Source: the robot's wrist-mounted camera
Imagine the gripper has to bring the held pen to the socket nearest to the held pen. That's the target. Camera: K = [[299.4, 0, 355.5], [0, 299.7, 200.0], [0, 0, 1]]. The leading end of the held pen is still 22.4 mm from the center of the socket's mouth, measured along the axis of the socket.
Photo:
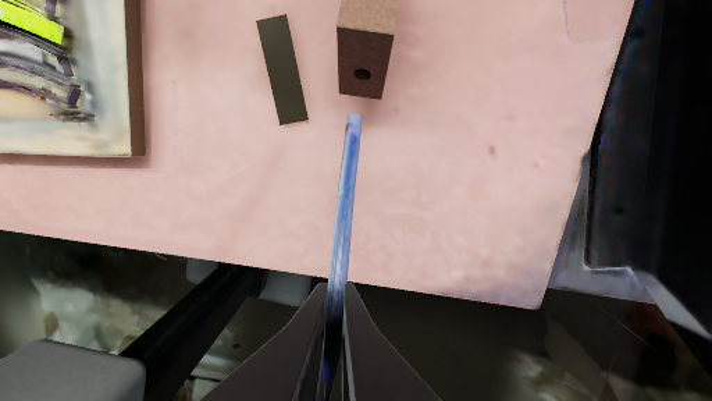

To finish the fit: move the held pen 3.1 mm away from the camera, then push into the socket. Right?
Not yet. That move goes the wrong way. Tilt the held pen's back end 3 deg left and 4 deg away from the camera, pivoting on its leading end. Move the held pen 3.1 mm toward the camera. Then guide it straight in.
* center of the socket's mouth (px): [362, 74]
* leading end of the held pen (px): [354, 118]
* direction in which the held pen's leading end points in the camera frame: [0.08, -0.94, 0.34]
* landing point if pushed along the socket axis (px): [360, 78]
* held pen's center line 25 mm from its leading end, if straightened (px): [346, 166]
